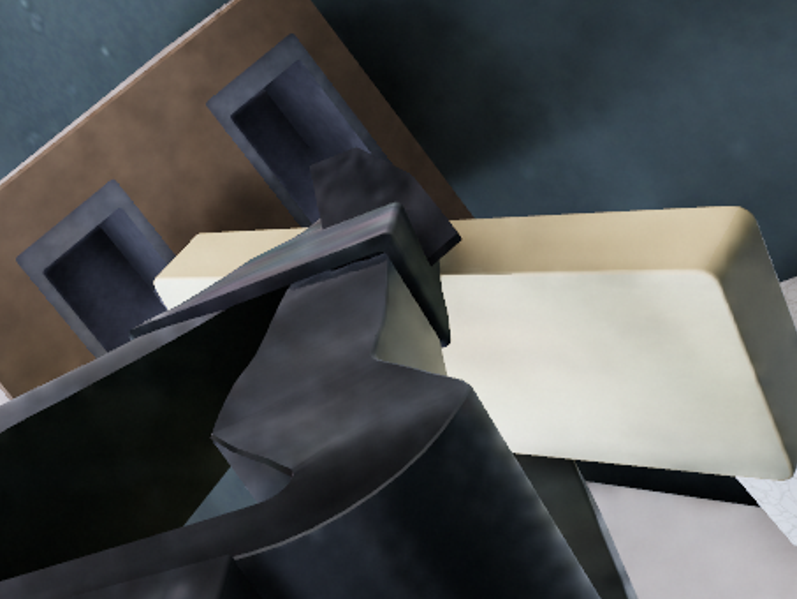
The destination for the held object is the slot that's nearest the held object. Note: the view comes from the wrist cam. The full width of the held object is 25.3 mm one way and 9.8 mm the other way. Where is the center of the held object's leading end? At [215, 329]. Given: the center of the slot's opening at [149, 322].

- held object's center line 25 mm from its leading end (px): [357, 334]
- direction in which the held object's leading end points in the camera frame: [-0.70, 0.05, 0.72]
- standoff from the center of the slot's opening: 7.6 mm
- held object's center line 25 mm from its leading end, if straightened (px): [282, 329]
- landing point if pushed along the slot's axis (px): [198, 329]

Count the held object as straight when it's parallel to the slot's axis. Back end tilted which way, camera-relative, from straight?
Away from the camera.

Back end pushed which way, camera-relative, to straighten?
Toward the camera.

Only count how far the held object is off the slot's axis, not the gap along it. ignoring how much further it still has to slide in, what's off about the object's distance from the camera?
it's too far

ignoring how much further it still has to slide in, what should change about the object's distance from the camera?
make it closer

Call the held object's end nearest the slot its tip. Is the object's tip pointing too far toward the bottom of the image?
No

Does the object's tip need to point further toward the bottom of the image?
Yes

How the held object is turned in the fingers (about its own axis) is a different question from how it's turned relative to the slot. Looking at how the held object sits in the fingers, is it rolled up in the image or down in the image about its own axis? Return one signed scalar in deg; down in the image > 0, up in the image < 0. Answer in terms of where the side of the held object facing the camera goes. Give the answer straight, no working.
-1
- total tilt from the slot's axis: 25°
